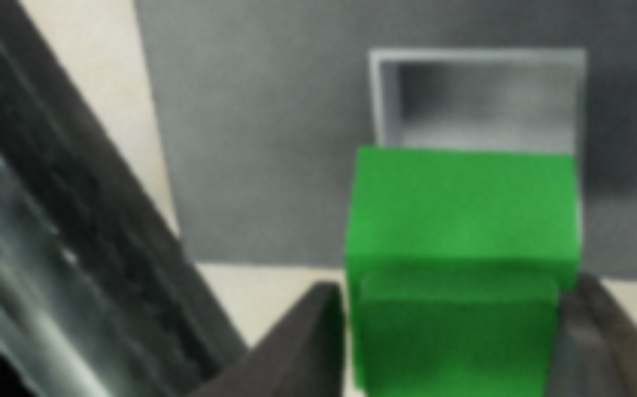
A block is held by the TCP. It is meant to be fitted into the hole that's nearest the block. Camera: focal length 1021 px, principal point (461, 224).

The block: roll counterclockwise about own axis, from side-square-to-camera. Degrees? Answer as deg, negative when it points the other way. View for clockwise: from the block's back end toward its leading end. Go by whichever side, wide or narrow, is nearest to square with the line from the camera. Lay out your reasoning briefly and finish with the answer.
Across its leading end, its midline runs from (361, 219) to (560, 226)
Square to the camera, that would run from (362, 221) to (560, 223)
So it's rolled about 2° clockwise
Answer: -2

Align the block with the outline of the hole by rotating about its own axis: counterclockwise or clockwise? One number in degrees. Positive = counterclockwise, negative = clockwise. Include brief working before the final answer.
Across its leading end, its midline runs from (361, 219) to (560, 226)
Matched to the hole, that would run from (362, 225) to (560, 219)
So it's rolled about 6° clockwise
Answer: 6

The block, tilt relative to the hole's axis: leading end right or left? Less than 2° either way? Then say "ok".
Left

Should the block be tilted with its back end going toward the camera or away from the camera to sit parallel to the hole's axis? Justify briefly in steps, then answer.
If it were straight, the block would be seen about 31° from end-on
It's seen about 48° from end-on
Its back end leans 48 - 31 = 17° away from the camera, so its leading end points toward the camera
Answer: Toward

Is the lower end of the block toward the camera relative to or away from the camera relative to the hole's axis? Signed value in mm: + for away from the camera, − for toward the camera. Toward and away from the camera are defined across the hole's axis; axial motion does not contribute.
3.0

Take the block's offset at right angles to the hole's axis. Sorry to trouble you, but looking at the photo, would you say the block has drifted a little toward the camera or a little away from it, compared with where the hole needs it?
away

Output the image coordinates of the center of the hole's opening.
(479, 154)

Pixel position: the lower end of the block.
(461, 222)

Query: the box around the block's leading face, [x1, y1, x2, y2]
[358, 141, 573, 291]

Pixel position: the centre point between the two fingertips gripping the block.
(457, 264)

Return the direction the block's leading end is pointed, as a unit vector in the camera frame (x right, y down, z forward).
[0.01, -0.75, 0.66]

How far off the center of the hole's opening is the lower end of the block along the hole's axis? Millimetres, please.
17.3 mm

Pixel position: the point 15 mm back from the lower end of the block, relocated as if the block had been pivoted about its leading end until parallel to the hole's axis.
(447, 277)

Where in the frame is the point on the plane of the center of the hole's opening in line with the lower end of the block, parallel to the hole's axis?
(474, 170)

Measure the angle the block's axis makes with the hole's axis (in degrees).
20°

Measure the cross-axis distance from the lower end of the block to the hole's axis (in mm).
3.0 mm
